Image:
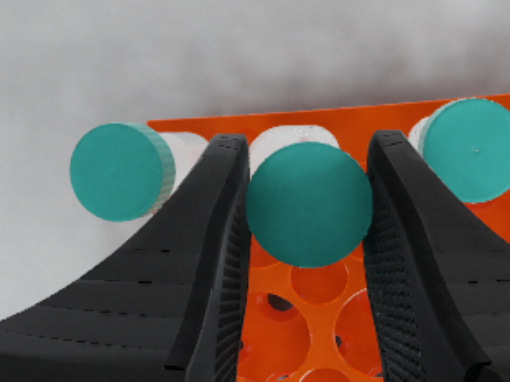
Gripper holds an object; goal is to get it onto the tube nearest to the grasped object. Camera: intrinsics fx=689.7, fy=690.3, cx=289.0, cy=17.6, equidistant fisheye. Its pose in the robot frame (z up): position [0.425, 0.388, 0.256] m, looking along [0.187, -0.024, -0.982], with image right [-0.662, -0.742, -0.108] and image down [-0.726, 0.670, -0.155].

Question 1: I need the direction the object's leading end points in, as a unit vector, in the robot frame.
[0.03, 0.11, -0.99]
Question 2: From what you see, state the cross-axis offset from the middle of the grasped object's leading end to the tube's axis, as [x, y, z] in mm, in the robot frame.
[7.7, 0.9, 0.0]
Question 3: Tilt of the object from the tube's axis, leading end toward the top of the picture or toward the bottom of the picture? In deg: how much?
down, 3°
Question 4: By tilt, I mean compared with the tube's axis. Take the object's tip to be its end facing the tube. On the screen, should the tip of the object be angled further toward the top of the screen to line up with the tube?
Yes
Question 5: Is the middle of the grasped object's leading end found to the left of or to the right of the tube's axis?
right
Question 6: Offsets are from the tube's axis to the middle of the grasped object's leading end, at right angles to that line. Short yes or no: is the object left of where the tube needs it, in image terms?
No
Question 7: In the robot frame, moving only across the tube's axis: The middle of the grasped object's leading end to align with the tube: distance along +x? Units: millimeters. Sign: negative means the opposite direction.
+7.7
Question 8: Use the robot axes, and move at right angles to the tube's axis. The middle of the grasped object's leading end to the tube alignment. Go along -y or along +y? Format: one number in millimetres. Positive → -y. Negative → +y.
-0.9
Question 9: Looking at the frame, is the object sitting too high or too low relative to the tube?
Too low
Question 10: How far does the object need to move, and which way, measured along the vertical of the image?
5.2 mm toward the top
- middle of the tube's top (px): (285, 167)
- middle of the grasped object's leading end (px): (308, 201)
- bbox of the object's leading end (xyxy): [247, 141, 369, 261]
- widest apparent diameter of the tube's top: 84 px
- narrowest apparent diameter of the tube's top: 82 px
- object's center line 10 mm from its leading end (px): (309, 205)
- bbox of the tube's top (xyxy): [244, 125, 327, 208]
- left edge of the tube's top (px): (243, 166)
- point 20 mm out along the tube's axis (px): (272, 174)
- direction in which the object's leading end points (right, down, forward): [0.00, 0.20, 0.98]
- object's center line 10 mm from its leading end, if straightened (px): (303, 208)
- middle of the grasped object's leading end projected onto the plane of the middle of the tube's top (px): (314, 193)
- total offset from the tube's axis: 7.8 mm
